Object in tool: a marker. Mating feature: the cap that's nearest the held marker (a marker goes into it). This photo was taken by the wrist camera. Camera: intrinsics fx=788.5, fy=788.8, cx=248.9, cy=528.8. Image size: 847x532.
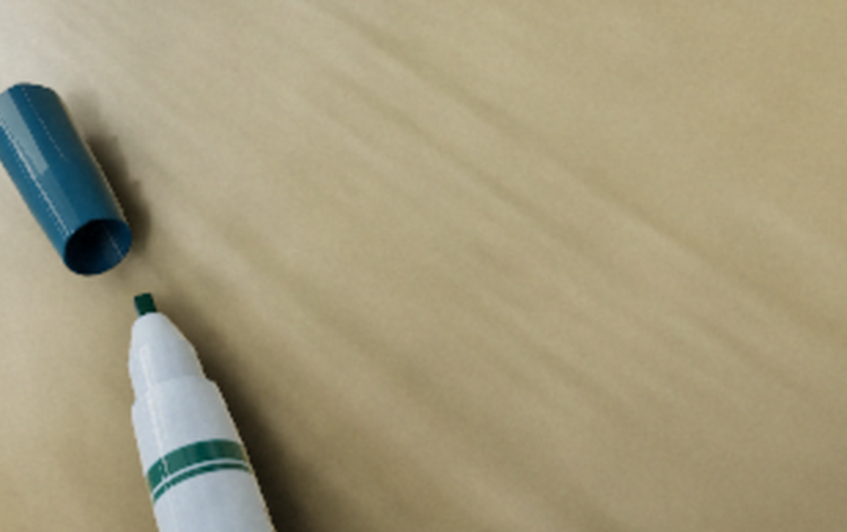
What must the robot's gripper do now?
Swing the marker's back end 10° right, pivoting on its leading end. Move the marker 2.4 mm left and 2.6 mm closer to the camera. Then slide it straight in.
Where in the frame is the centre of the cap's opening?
[97, 247]
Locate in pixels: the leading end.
[140, 295]
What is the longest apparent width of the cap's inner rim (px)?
70 px
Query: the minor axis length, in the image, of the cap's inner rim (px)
50 px
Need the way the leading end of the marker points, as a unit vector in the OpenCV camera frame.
[-0.30, -0.88, 0.36]
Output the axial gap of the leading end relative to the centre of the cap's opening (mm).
11.9 mm
